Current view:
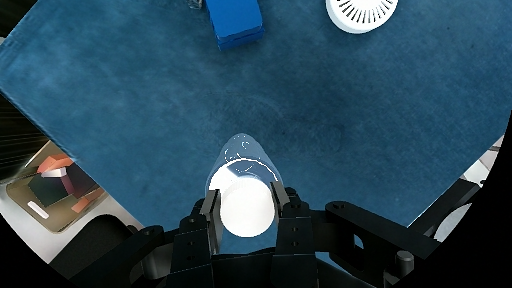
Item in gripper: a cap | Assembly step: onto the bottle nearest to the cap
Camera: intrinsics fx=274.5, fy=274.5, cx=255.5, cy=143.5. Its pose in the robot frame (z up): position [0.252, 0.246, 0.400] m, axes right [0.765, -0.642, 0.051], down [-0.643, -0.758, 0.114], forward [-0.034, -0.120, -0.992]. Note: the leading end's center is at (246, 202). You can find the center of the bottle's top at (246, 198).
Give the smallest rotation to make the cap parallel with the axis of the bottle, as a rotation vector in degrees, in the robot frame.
[-6, 4, 0]
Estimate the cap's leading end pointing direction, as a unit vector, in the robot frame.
[0.07, 0.10, -0.99]
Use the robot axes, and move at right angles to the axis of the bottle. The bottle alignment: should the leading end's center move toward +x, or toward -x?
-x
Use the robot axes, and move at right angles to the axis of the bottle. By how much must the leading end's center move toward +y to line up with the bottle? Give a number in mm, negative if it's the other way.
-2.6
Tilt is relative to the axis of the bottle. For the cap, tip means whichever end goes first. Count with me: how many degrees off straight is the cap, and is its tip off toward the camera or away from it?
6.8 degrees, toward the camera.
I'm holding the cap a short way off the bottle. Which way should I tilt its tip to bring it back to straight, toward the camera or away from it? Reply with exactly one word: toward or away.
away
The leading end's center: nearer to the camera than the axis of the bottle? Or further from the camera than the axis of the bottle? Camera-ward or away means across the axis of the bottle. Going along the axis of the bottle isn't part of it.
nearer
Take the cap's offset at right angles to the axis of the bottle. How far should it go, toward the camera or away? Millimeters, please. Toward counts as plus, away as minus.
-3.3 mm
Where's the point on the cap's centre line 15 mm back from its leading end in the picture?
(247, 213)
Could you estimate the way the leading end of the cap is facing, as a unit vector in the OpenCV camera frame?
[-0.06, -0.23, 0.97]
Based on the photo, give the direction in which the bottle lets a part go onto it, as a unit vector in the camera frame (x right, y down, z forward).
[-0.05, -0.11, 0.99]
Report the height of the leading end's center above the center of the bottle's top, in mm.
16.3 mm
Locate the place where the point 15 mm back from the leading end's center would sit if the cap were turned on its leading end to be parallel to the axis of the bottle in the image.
(247, 210)
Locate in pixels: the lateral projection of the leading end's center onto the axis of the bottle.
(247, 207)
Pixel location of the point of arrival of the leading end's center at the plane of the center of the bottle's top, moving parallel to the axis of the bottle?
(246, 194)
